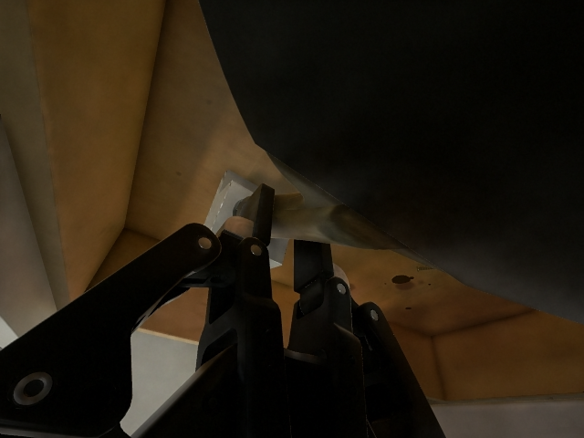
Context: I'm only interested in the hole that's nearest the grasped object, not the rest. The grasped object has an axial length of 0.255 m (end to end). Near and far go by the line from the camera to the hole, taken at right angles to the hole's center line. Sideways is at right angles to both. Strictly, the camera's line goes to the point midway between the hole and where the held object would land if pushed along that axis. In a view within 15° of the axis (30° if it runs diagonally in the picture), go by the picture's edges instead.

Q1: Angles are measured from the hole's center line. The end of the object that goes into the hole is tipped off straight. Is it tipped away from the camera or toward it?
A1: away
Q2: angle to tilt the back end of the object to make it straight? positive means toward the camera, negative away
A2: -14°
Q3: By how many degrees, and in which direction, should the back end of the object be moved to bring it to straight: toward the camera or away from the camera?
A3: 14°, away from the camera
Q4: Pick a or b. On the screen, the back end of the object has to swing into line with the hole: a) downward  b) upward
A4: b
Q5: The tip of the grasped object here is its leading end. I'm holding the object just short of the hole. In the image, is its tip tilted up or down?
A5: Up
